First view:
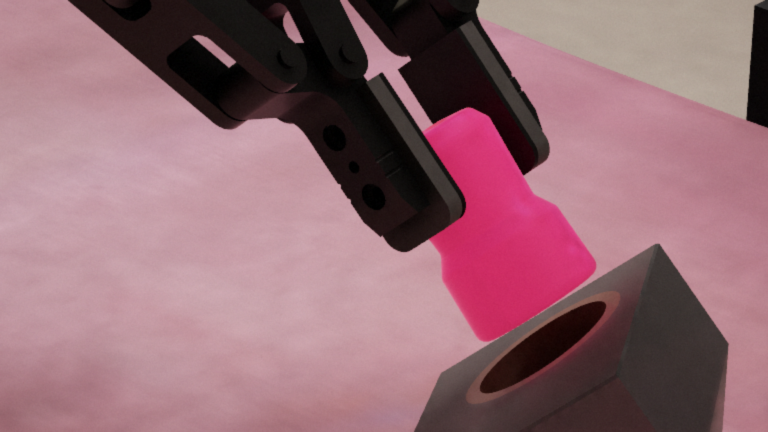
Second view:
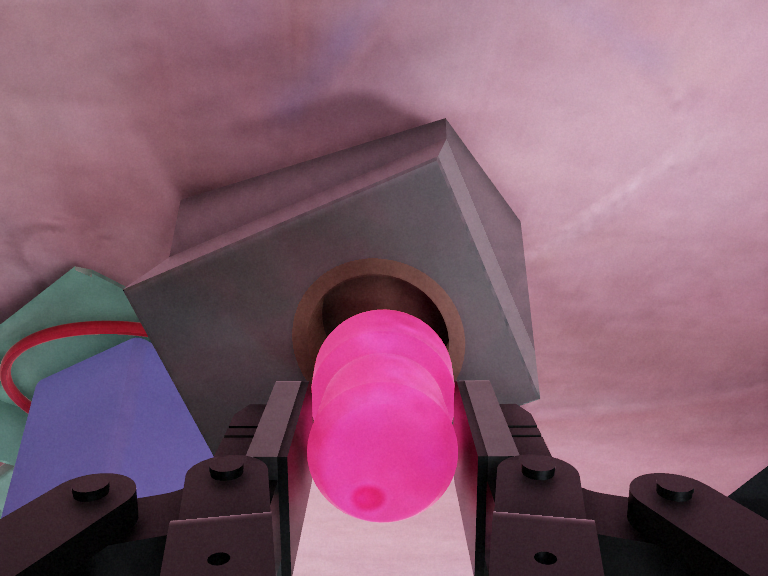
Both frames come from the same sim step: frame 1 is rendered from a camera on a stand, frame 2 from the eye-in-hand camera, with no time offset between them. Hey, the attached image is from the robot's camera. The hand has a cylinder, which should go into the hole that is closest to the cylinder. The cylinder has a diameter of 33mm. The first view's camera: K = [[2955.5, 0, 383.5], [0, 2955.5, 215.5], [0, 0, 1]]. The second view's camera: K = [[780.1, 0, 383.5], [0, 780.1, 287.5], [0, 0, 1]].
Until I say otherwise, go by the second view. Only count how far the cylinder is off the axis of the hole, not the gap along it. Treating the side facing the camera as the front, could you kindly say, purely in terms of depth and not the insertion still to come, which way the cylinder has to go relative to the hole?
Toward the front
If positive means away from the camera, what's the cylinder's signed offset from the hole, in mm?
+3.4 mm
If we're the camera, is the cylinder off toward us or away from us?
away from us
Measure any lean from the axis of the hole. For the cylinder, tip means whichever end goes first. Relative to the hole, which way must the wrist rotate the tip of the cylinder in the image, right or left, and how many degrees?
Right, 6 degrees
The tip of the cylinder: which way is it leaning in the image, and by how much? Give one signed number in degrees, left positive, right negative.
6°
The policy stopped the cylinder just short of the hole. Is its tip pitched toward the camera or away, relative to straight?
Its tip is pitched away from the camera.
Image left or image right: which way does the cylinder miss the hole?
Image right
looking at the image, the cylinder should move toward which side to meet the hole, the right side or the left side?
the left side
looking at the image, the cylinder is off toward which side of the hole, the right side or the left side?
the right side
